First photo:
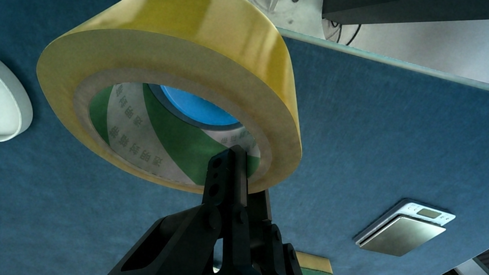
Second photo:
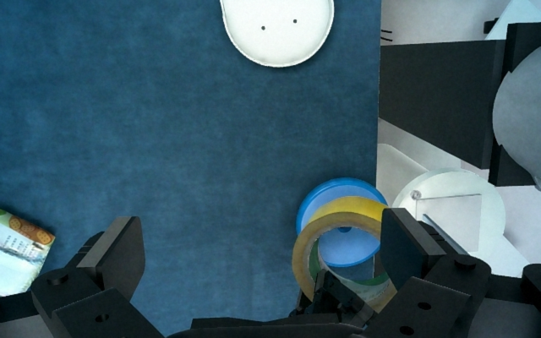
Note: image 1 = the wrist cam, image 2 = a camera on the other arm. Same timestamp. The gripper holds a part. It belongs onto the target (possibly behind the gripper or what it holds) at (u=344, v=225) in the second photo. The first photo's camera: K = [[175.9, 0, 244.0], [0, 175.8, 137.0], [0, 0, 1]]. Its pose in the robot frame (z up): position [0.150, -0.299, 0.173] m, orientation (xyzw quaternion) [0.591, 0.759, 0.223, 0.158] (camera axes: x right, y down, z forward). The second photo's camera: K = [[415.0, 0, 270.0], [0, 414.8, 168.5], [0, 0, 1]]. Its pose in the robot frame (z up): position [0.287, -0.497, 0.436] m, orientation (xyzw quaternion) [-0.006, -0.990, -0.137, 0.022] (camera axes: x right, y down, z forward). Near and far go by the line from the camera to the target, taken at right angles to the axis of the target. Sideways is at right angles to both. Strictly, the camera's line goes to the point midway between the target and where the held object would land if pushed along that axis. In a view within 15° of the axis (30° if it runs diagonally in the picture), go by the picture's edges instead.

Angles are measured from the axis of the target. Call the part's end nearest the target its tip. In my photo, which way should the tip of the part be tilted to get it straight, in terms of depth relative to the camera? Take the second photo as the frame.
Toward the camera
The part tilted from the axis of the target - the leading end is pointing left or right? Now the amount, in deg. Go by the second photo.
right, 18 degrees
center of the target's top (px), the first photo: [215, 72]
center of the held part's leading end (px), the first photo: [206, 90]
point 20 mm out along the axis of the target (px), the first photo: [212, 78]
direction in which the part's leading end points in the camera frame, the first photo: [0.12, -0.78, 0.61]
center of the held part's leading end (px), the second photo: [355, 246]
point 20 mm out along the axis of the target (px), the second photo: [348, 233]
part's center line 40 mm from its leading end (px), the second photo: [349, 263]
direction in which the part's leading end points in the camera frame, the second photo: [0.33, -0.21, 0.92]
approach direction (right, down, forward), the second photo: [-0.05, -0.27, 0.96]
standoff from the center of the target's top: 50.6 mm
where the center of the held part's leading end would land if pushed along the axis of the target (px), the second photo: [344, 226]
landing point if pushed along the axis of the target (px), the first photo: [215, 73]
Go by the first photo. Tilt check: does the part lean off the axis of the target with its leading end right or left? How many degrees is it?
right, 8 degrees
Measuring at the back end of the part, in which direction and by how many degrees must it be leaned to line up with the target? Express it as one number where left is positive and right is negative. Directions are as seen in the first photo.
-8°
